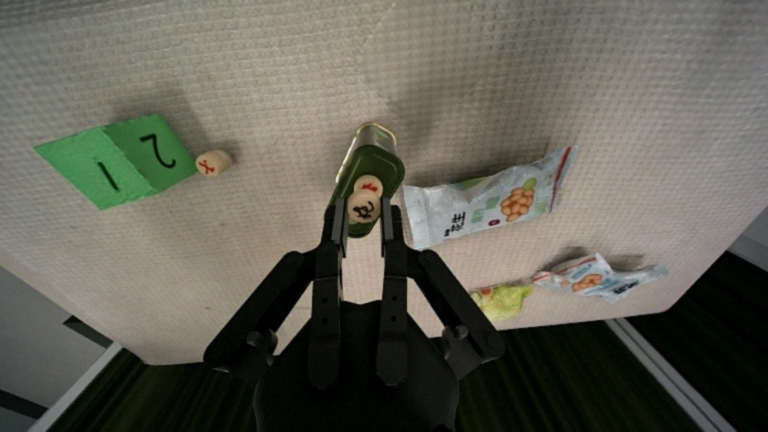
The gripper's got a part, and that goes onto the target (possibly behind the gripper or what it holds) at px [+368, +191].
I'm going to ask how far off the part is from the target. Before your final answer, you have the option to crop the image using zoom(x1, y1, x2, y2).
zoom(300, 140, 400, 240)
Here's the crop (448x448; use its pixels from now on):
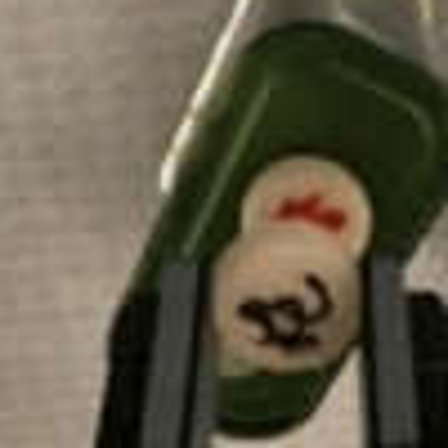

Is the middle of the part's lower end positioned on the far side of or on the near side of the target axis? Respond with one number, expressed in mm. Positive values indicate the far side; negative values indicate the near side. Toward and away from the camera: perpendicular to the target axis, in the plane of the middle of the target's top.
-5.2

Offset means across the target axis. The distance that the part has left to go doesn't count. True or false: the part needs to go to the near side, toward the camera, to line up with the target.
False
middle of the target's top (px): [305, 232]
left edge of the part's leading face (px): [216, 276]
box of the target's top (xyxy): [244, 176, 366, 285]
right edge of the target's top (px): [367, 236]
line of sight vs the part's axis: 30°
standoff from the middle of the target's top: 27.5 mm
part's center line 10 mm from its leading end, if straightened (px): [286, 312]
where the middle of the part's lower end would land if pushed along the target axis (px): [293, 207]
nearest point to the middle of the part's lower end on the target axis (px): [302, 308]
